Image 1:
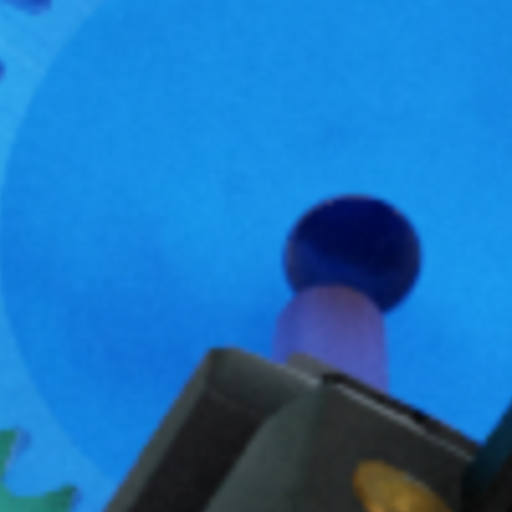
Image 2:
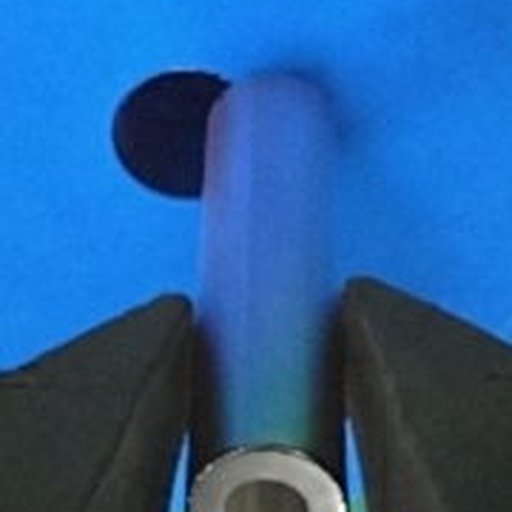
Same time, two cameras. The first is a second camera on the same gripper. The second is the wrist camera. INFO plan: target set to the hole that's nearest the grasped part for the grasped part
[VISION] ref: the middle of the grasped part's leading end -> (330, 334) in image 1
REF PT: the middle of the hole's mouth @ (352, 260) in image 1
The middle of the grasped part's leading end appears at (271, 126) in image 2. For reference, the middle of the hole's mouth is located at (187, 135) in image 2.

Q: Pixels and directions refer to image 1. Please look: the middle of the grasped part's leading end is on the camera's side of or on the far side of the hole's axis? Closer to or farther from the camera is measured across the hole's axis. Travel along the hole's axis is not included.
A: Far side
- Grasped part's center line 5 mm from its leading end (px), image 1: (329, 354)
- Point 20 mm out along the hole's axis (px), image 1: (357, 338)
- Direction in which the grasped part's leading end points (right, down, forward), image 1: [0.11, -0.25, 0.96]
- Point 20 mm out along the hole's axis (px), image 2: (177, 250)
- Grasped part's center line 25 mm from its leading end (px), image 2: (269, 281)
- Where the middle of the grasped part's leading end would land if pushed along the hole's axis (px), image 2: (271, 117)
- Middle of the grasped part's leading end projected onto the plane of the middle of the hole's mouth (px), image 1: (329, 328)
